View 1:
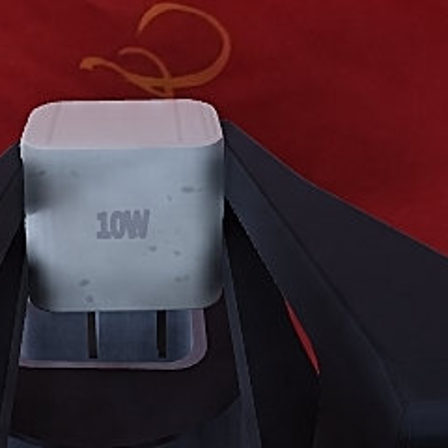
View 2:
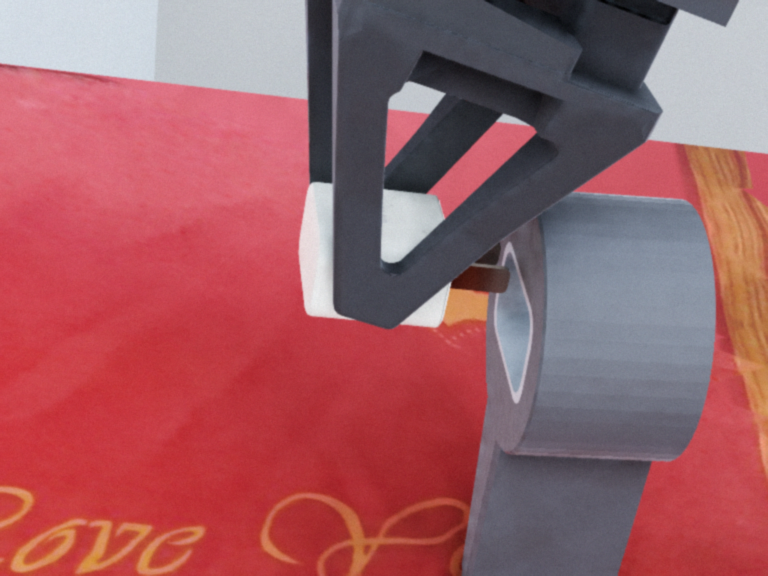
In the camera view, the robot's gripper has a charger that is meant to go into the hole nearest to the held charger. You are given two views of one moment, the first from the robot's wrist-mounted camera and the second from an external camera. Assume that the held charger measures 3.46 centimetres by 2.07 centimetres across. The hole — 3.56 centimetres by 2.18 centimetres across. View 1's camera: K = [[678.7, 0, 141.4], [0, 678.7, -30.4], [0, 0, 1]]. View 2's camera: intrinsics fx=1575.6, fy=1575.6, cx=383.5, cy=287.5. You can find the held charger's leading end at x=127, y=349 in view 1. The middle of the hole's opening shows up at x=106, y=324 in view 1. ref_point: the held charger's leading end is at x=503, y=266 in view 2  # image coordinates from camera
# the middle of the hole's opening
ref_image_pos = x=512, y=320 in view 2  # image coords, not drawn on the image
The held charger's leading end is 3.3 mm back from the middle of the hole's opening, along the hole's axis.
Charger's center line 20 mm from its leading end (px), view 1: x=125, y=254
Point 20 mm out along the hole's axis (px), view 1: x=105, y=234
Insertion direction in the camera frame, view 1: [0.00, 0.99, 0.14]
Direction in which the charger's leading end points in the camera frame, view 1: [0.02, 0.98, 0.19]
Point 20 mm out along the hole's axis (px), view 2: x=428, y=316
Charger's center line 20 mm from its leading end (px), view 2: x=419, y=258
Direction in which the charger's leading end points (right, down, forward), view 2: [0.98, 0.10, 0.17]
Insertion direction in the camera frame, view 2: [0.99, 0.06, 0.13]
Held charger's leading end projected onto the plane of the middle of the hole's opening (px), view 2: x=517, y=267
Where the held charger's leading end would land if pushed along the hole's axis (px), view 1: x=127, y=364
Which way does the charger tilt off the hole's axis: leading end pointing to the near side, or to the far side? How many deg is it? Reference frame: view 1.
3° to the far side
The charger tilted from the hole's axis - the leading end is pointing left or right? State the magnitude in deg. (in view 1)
1° right
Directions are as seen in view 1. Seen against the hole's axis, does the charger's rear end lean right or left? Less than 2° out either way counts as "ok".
ok
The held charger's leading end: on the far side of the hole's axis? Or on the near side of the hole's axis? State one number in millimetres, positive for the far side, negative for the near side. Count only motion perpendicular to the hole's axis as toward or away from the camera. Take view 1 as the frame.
-12
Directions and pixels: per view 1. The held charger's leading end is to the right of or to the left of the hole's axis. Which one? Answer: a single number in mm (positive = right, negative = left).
+4
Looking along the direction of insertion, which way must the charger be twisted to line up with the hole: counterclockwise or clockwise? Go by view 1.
clockwise
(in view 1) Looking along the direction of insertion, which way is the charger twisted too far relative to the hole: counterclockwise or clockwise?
counterclockwise
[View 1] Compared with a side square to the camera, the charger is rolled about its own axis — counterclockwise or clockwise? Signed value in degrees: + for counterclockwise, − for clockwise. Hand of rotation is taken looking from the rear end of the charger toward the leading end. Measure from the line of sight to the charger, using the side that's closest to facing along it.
-2
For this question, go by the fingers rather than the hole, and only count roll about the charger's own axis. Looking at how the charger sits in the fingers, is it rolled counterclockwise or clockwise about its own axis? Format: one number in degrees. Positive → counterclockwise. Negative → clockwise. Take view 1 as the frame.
-1
